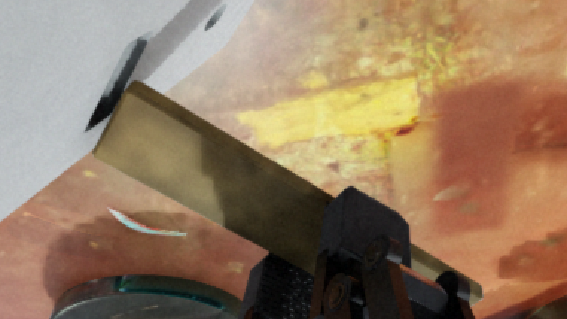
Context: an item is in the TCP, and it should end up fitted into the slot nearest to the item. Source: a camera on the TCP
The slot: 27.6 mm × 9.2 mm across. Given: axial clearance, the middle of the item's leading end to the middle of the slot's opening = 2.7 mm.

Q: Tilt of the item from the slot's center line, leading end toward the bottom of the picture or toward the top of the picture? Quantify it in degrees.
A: 8 deg down

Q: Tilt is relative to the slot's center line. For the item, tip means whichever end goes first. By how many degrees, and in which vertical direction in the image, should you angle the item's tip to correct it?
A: 8° up

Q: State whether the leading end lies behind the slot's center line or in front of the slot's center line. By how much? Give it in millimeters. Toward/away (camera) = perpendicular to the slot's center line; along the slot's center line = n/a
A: 4 mm behind

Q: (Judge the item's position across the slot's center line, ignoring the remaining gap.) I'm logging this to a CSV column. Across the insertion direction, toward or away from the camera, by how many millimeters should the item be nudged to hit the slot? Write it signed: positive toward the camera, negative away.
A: 4

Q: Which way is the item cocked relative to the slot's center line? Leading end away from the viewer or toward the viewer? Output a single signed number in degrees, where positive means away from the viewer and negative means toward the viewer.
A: -8

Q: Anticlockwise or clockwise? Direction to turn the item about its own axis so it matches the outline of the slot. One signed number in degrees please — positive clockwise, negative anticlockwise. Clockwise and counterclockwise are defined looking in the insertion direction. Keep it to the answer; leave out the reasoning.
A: -3

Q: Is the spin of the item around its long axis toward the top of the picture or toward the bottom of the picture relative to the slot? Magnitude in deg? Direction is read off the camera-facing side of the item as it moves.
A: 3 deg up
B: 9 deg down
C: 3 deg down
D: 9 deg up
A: A

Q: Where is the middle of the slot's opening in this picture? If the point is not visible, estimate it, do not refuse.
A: [117, 83]

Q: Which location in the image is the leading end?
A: [110, 118]

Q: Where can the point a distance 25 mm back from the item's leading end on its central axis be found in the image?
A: [216, 177]

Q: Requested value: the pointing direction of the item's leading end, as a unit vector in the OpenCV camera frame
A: [-0.81, -0.51, -0.30]

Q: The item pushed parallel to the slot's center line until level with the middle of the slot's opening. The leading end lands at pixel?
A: [100, 109]
